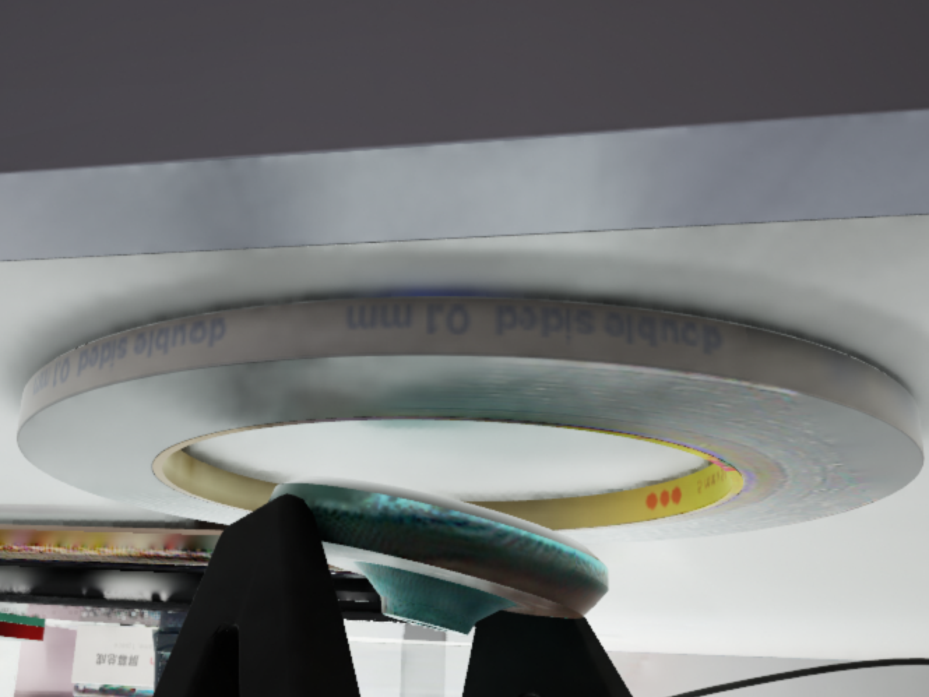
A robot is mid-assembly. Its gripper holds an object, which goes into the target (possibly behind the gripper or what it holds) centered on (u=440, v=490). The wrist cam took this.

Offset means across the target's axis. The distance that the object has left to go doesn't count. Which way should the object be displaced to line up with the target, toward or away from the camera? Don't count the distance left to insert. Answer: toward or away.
away
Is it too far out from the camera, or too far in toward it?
Too far in toward the camera, 15 mm.
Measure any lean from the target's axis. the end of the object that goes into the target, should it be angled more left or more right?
left
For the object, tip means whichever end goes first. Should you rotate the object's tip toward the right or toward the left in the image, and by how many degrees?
Toward the left, 12°
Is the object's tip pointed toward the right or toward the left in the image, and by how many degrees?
Toward the right, 12°
